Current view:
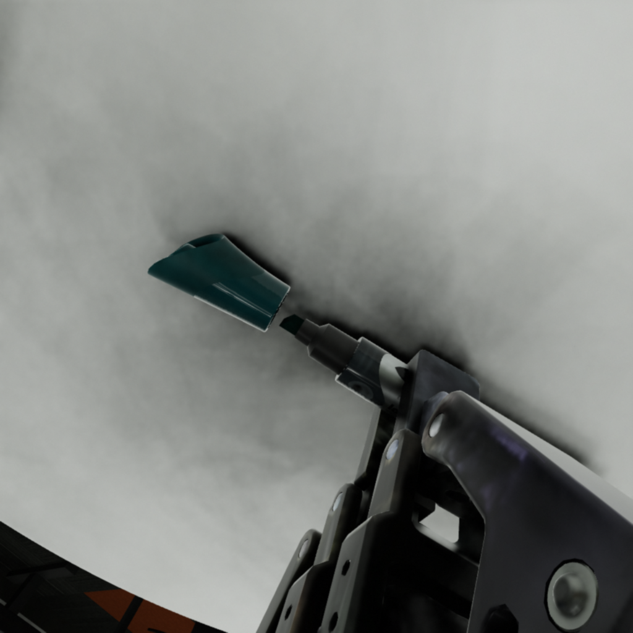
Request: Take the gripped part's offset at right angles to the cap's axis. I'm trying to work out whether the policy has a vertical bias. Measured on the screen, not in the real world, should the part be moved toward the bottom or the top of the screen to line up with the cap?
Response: Top
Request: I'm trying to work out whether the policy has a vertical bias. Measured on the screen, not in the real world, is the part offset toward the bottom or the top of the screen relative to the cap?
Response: Bottom
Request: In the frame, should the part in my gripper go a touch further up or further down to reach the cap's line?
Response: up
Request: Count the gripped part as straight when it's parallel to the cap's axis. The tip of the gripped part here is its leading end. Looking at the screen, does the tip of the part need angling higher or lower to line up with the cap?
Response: Lower
